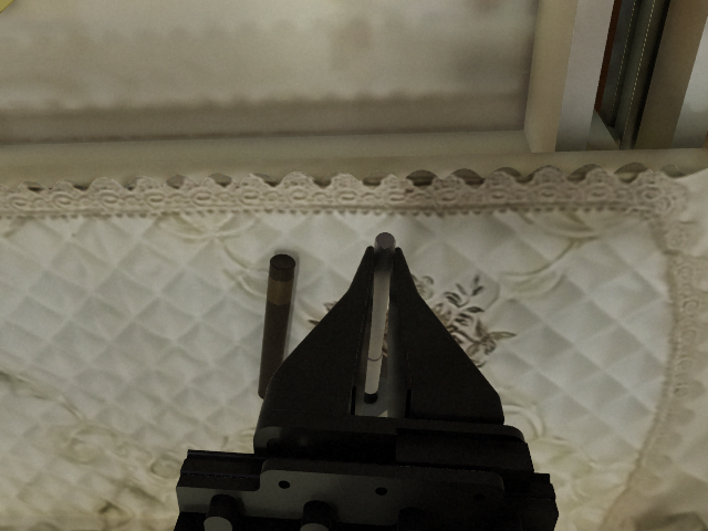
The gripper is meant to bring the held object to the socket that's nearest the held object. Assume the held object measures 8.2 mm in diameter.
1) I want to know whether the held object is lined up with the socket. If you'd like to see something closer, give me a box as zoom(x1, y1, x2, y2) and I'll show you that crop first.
zoom(300, 300, 420, 420)
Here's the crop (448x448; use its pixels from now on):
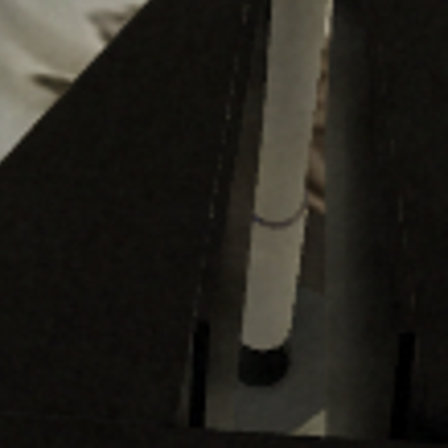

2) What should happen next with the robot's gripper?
Tilt the held object's tail end 6° down in the image, pivoting on its leading end. Then guide it straight in.

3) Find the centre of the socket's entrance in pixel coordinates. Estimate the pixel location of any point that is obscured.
[258, 354]

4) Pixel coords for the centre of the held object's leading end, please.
[262, 322]

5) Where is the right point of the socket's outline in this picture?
[292, 354]

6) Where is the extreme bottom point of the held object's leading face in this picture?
[262, 350]

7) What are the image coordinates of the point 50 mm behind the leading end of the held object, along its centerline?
[275, 196]

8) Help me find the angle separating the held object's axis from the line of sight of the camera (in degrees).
18°

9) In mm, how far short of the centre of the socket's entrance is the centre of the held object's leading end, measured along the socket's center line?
Hard to tell from nearly end-on: about 5 to 42 mm. A look from the side would settle it.

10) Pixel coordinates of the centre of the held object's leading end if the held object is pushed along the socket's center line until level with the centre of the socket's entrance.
[260, 352]

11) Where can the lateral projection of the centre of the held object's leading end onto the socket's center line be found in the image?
[260, 324]
